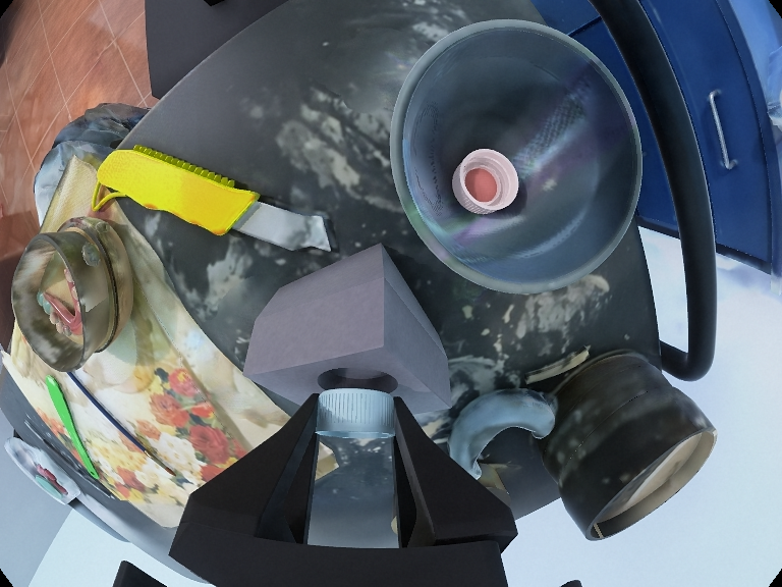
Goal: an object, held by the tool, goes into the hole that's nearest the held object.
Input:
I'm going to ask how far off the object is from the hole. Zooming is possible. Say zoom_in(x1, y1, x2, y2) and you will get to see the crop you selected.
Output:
zoom_in(290, 290, 460, 460)
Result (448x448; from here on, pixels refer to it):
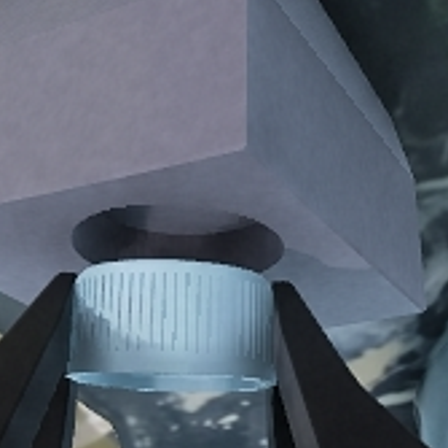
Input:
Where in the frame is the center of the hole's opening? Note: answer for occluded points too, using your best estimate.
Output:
(176, 248)
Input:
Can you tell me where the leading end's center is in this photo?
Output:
(173, 280)
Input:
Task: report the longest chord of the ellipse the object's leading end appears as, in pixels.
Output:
194 px
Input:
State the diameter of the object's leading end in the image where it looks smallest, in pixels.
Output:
40 px
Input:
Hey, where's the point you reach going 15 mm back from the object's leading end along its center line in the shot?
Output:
(171, 376)
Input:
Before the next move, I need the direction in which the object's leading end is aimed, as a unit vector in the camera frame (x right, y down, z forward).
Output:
[0.00, -0.87, 0.50]
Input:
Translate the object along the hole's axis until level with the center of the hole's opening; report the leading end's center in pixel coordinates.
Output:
(175, 248)
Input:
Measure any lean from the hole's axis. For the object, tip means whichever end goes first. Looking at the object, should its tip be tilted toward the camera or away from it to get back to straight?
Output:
away
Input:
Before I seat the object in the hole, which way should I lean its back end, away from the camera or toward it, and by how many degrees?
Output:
Toward the camera, by 8 degrees.
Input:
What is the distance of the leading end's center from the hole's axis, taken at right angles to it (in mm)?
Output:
0.3 mm
